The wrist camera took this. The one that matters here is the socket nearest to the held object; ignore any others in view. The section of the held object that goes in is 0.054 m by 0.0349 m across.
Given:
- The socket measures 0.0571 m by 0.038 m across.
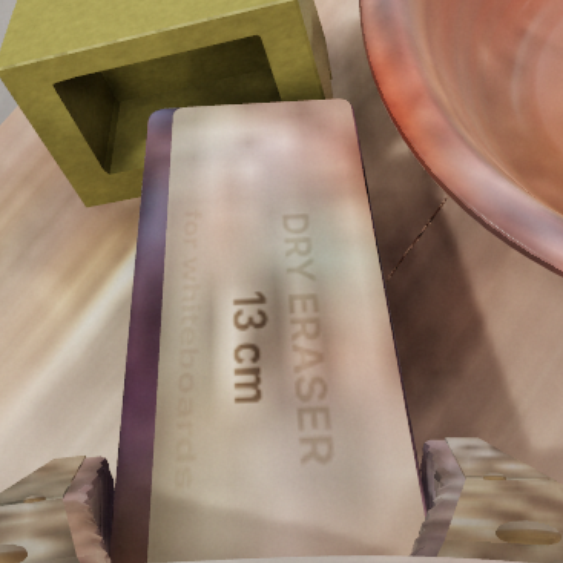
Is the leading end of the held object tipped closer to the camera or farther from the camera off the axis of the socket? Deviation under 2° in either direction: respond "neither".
neither
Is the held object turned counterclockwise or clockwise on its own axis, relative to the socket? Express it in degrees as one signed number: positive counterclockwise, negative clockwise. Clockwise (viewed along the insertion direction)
-13
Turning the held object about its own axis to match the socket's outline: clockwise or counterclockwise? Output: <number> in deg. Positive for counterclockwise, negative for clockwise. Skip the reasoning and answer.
13
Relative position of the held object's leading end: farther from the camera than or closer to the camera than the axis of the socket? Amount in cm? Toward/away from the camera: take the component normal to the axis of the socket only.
farther, 0.9 cm
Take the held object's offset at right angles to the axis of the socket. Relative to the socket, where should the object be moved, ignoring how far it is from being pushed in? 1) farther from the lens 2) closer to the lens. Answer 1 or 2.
2
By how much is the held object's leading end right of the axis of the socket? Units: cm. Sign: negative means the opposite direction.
2.1
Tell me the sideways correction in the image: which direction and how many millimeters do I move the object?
Left, 21 mm
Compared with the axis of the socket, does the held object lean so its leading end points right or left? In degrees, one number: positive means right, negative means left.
0
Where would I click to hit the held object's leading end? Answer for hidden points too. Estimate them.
(252, 145)
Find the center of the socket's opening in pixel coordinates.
(176, 110)
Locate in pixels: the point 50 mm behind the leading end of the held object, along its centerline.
(259, 302)
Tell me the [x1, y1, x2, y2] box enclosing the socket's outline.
[50, 34, 294, 175]
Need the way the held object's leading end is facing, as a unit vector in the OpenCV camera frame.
[-0.02, -0.71, 0.71]
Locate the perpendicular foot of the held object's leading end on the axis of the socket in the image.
(175, 120)
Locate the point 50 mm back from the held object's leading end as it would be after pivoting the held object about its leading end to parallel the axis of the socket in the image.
(257, 300)
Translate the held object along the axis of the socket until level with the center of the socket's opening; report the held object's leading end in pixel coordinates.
(252, 136)
